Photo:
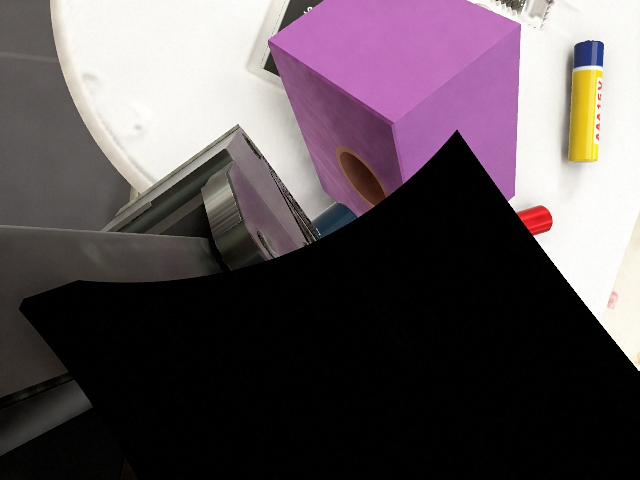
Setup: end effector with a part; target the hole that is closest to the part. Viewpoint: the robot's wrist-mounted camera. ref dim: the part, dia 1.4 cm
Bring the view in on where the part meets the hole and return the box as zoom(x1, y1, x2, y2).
zoom(300, 110, 470, 280)
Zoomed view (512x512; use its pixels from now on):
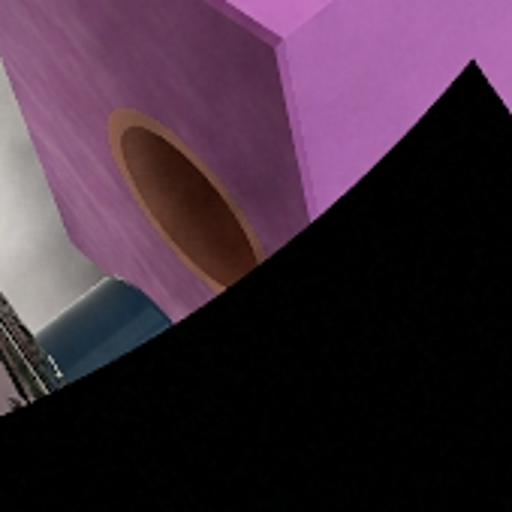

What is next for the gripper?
Shift the part 7 mm up in the image. Then push it straight in.
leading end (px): (160, 335)
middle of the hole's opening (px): (189, 212)
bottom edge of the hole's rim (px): (254, 293)
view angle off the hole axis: 72°
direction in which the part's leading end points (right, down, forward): [0.77, -0.60, 0.20]
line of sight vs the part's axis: 75°
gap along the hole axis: 9 mm
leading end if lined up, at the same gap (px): (114, 271)
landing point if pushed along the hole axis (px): (234, 275)
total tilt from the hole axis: 1°
